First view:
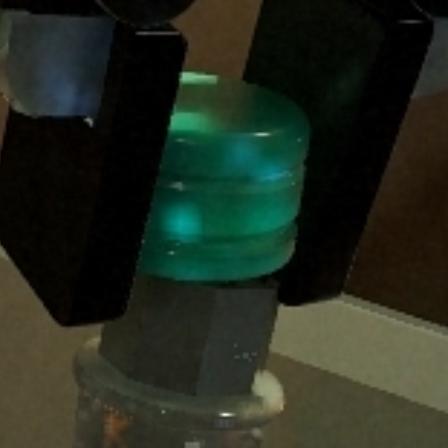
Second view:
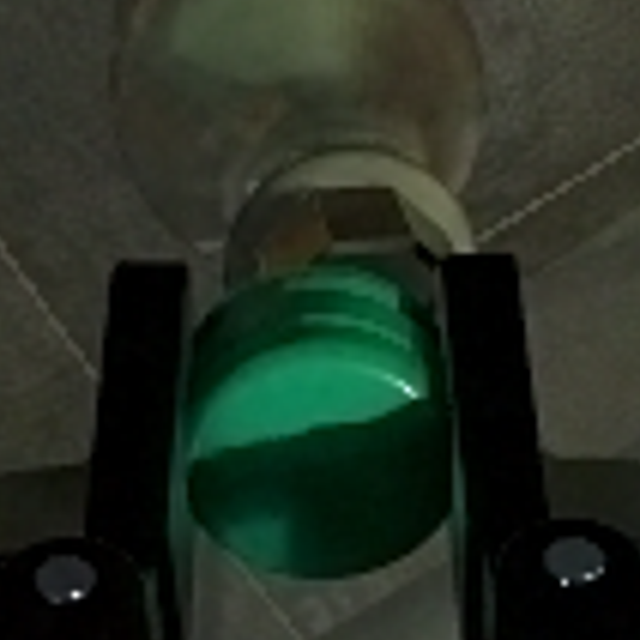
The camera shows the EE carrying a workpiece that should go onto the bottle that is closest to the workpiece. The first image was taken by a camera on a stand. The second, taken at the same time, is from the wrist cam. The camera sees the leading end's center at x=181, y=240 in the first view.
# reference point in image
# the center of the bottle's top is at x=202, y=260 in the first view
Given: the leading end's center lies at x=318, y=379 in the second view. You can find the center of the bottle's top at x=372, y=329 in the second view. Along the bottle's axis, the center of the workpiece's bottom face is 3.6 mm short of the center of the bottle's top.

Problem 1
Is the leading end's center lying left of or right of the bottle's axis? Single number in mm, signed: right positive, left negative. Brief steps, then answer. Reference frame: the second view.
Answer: Leading end at x=318, y=379, bottle at x=372, y=329
Gap along the axis ≈ 3.6 mm
Pushed straight on, it lands at x=313, y=362
Its miss has a component of 66.2 px left
Scale that way ≈ 10.32 px/mm
Offset = 66.2 / 10.32 = 6.4 mm
=> -6.4
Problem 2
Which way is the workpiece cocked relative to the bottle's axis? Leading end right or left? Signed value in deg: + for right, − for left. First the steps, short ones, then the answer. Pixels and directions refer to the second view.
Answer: Leading end at x=318, y=379
10 mm back along its center line: x=320, y=433
If it were straight, that would be at x=331, y=429
The difference has a component of 11.8 px left
At about 11.02 px/mm, that's 11.8 / 11.02 = 1.1 mm
Its rear end leans asin(1.1 / 10) = 6° that way, so its leading end points right
=> 6
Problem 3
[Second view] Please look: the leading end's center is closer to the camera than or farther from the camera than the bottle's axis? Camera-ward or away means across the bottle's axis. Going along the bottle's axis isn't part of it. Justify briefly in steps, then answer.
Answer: The second view: leading end at x=318, y=379, bottle at x=372, y=329
The first view: leading end at x=181, y=240, bottle at x=202, y=260
Let g be the gap along the axis, d the offset away from the second view's camera, and s the offset to the right in the second view
s ≈ -6.4 mm
In the second view it looks 3.0 mm out along the axis: 0.46 g + 0.89 d + 0.03 s = 3.0
In the first view it looks 1.8 mm out along the axis: 0.96 g - 0.18 d + 0.21 s = 1.8
Solving: g = 3.6 mm, d = 1.7 mm
=> Farther
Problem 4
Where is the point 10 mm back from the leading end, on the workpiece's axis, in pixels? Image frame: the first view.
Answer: x=192, y=158
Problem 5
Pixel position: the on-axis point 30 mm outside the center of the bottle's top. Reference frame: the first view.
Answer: x=253, y=15
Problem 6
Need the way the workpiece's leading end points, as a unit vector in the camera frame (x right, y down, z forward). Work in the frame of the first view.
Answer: [-0.11, 0.92, 0.37]
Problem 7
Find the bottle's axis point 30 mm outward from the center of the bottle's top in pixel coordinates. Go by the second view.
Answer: x=426, y=483
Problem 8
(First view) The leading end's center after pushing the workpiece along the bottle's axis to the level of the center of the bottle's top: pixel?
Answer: x=175, y=269
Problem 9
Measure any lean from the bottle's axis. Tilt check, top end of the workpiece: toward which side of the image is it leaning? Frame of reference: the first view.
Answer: Left
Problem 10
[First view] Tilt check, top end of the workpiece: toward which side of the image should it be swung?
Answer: Right
